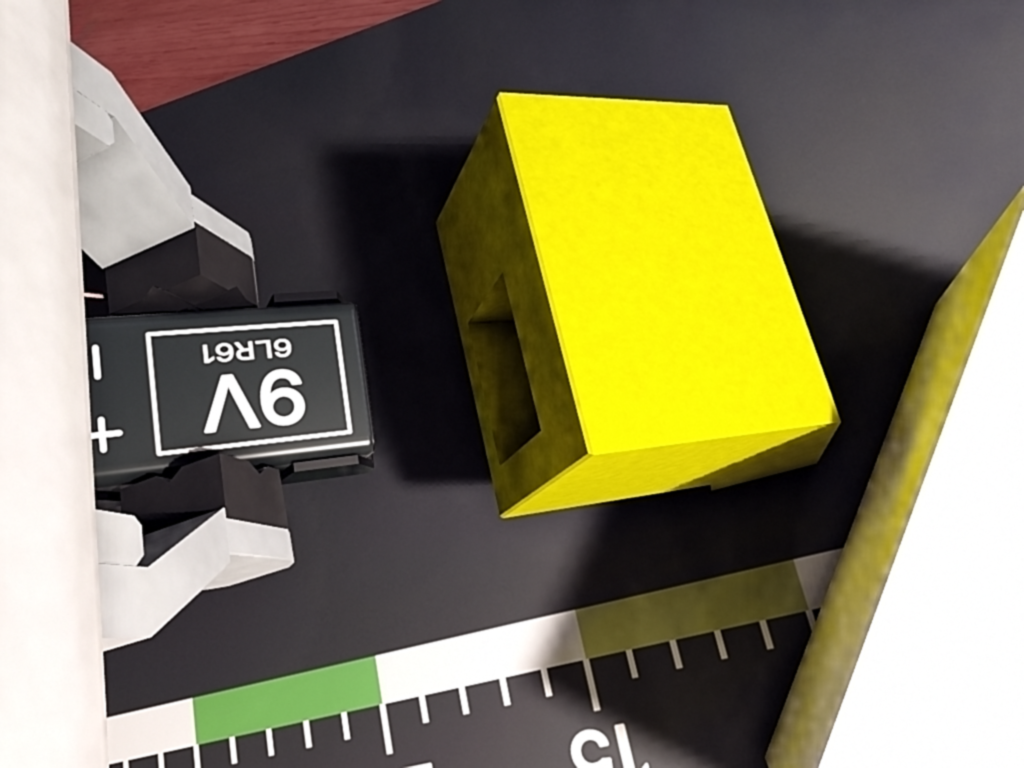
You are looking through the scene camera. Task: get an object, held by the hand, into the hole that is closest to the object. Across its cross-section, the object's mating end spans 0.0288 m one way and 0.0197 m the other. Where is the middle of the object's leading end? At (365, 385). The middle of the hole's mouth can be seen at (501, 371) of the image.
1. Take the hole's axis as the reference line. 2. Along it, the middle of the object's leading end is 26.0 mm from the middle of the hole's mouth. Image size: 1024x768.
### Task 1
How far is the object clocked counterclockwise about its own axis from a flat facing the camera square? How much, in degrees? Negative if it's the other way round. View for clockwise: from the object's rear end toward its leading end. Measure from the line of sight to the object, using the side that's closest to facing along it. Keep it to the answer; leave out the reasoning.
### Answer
11

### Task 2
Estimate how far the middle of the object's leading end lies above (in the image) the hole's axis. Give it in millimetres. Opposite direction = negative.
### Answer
0

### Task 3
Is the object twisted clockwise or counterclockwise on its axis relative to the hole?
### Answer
clockwise

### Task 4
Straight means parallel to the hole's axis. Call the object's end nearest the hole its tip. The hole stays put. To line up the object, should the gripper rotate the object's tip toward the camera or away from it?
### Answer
Rotate the tip 3° away from the camera.

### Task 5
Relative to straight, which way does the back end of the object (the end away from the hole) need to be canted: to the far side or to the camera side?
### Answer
Camera side

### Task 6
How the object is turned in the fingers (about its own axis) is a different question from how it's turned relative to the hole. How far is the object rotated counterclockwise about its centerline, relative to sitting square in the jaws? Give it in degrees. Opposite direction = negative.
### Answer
-11
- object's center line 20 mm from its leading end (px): (245, 397)
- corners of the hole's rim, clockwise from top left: (502, 272), (541, 430), (499, 466), (467, 322)
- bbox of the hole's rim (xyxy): [467, 272, 541, 466]
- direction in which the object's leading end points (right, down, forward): [0.93, -0.09, 0.35]
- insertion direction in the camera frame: [0.91, -0.08, 0.39]
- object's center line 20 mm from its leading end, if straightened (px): (246, 396)
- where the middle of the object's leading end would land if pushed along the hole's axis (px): (502, 374)
